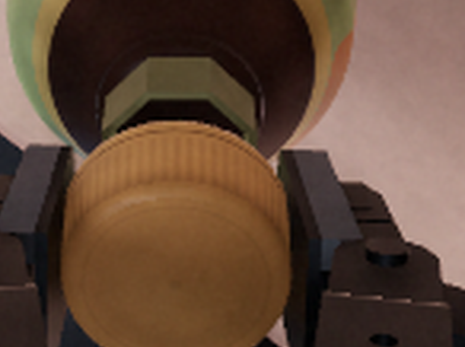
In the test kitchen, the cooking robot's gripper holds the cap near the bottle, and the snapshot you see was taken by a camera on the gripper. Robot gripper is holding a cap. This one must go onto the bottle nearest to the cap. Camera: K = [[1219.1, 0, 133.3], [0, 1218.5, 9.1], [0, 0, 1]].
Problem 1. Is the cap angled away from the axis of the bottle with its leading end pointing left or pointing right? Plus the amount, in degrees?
0°
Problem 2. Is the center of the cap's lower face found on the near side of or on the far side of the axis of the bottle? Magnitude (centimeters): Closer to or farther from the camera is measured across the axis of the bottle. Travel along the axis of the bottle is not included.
0.31 cm to the near side
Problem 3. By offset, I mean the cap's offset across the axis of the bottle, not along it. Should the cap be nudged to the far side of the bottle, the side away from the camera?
Yes
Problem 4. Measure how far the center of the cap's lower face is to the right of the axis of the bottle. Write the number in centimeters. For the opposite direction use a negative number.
-0.04
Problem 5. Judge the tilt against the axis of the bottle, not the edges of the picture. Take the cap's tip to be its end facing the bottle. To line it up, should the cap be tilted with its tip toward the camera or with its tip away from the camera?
Tilt it 3° with its tip away from the camera.
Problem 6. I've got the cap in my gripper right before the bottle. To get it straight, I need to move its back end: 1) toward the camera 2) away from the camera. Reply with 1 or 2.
1
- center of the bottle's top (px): (179, 161)
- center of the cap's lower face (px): (175, 213)
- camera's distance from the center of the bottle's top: 19.6 cm
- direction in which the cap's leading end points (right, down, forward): [0.04, -0.43, 0.90]
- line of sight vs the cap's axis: 35°
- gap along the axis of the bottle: 2.08 cm
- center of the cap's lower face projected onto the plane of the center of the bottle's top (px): (177, 144)
